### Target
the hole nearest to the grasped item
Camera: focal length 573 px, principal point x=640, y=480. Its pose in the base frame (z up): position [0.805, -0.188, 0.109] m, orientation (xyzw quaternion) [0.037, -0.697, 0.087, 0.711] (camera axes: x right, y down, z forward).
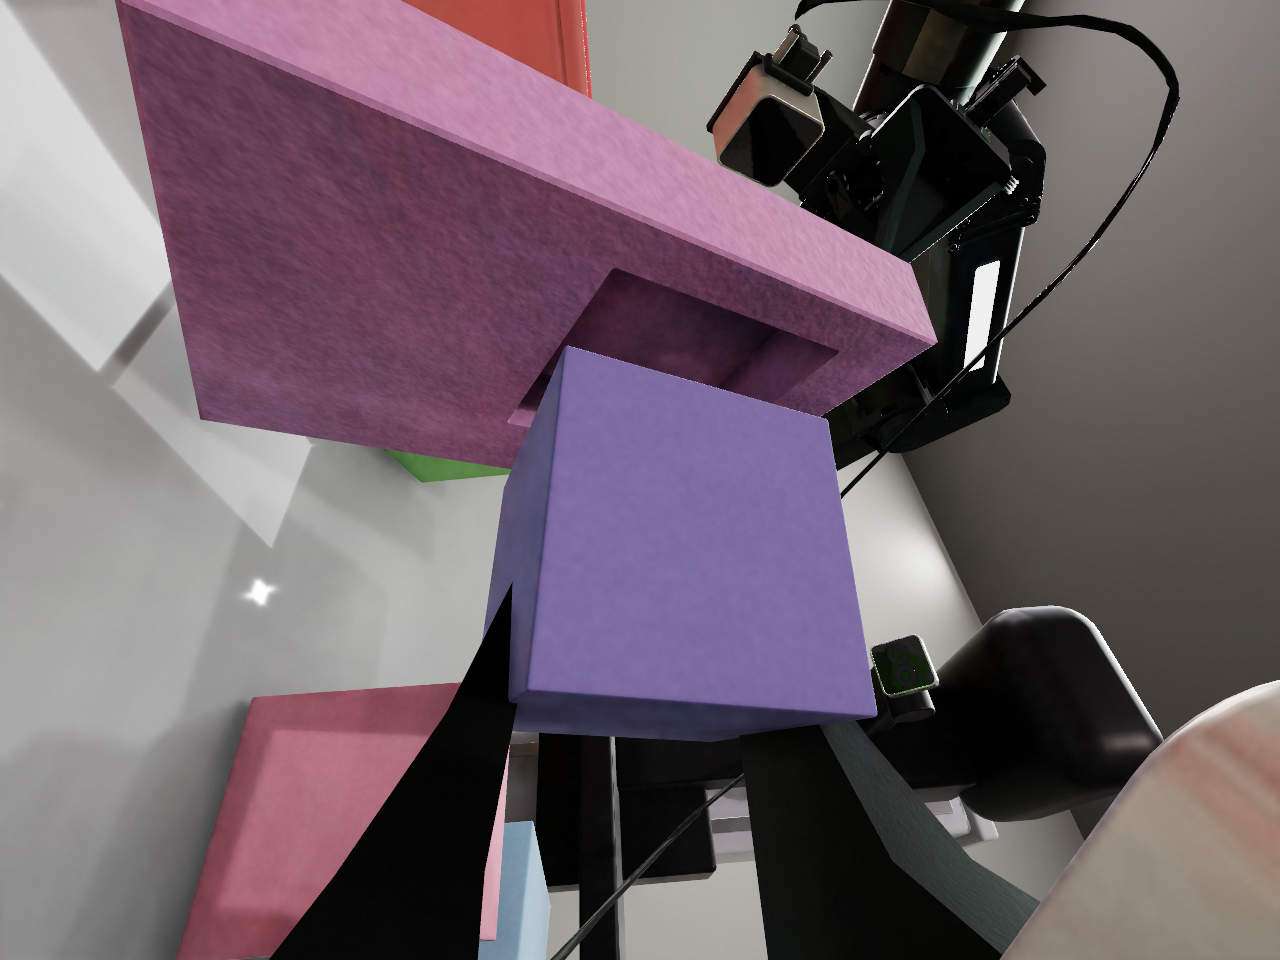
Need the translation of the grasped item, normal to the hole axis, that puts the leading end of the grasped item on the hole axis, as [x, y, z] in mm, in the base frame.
[-4.3, 1.1, 5.4]

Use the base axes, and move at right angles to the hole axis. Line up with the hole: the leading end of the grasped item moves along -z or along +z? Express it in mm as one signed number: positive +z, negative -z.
5.4

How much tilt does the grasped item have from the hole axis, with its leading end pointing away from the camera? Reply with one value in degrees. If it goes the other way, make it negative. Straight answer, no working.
5

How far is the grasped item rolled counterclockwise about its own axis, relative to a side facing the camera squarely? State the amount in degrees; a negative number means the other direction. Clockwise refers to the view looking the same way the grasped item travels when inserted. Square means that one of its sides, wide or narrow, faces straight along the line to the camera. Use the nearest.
-23

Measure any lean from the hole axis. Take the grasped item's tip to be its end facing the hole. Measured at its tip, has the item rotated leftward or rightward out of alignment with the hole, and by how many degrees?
Rightward, 5°

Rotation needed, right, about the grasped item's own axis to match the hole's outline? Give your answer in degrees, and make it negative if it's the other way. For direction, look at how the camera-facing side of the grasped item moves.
8

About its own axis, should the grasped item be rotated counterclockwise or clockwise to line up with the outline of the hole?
clockwise

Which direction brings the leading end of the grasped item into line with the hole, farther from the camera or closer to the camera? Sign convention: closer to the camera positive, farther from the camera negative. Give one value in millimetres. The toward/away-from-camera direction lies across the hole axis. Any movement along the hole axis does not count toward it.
-4.8

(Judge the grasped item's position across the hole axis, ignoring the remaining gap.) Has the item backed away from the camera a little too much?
No

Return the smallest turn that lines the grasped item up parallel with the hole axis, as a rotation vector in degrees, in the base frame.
[5, -1, 5]
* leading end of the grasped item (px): x=652, y=456
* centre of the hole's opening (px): x=665, y=389
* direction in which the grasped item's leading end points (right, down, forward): [0.02, -0.87, 0.48]
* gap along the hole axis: 21.4 mm
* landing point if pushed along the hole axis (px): x=645, y=381
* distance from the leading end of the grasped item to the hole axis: 6.9 mm
